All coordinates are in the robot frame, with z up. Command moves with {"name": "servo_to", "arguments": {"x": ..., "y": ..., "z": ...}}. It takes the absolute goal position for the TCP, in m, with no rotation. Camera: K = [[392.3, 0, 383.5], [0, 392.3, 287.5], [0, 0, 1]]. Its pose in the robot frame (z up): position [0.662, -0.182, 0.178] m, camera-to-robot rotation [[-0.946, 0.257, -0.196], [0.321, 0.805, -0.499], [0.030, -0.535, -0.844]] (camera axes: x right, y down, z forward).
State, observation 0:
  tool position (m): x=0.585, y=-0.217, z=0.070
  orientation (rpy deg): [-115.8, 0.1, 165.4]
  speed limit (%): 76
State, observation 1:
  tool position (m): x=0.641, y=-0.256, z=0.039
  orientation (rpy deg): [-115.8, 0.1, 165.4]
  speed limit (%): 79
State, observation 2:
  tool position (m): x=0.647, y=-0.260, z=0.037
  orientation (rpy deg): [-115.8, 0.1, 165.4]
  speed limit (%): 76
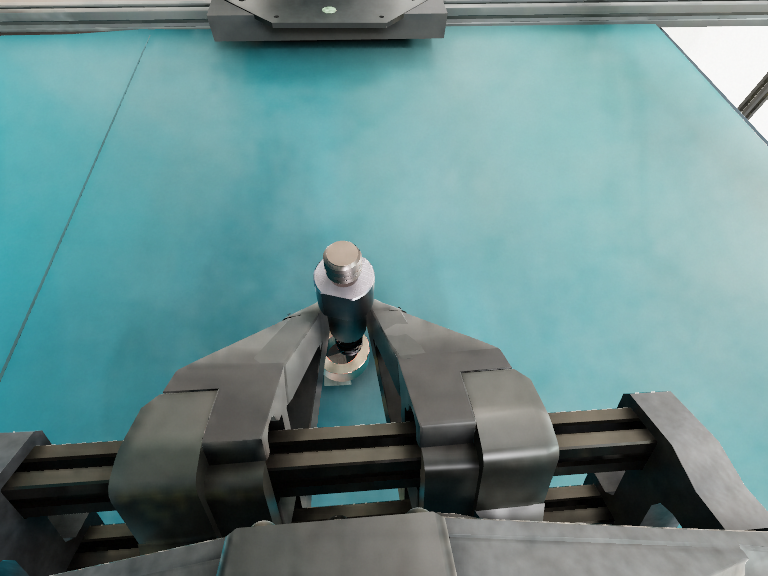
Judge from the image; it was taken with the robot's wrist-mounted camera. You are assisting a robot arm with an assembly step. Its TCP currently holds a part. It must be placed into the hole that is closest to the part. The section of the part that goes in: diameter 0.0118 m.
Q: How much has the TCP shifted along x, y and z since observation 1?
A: x=0.006, y=-0.004, z=-0.002
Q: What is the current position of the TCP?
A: x=0.647, y=-0.260, z=0.037
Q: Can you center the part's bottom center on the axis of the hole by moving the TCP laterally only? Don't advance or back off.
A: {"name": "servo_to", "arguments": {"x": 0.650, "y": -0.262, "z": 0.037}}
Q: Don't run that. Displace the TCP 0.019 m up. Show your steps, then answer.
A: Now at x=0.647, y=-0.260, z=0.037
Move by x=0.000, y=0.000, z=0.019
x: 0.647 + 0.000 = 0.647
y: -0.260 + 0.000 = -0.260
z: 0.037 + 0.019 = 0.056
So: {"name": "servo_to", "arguments": {"x": 0.647, "y": -0.260, "z": 0.056}}
